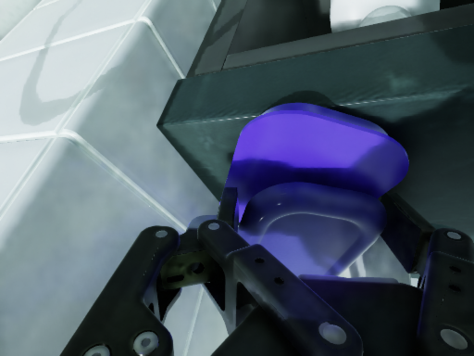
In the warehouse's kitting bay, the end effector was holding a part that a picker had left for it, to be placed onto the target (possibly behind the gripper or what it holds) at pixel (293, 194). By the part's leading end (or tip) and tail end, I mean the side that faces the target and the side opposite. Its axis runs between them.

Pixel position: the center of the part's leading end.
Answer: (292, 250)

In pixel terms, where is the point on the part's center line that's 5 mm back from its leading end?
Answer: (293, 258)

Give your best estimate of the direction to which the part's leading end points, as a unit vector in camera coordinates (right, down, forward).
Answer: [0.05, -0.72, 0.69]

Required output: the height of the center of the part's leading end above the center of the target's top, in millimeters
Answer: 17.4 mm

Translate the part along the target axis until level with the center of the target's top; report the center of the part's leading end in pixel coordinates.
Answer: (296, 222)

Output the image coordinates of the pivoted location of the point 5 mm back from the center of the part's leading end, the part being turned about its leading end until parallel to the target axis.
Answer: (291, 259)

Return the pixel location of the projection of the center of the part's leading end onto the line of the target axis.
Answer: (288, 226)

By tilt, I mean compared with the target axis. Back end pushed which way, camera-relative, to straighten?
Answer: Away from the camera.

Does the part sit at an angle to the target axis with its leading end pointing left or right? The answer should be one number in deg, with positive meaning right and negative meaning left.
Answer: -10

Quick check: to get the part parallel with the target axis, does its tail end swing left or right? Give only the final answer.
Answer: Left

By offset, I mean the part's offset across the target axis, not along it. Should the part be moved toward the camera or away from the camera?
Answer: toward the camera

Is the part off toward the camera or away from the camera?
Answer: away from the camera
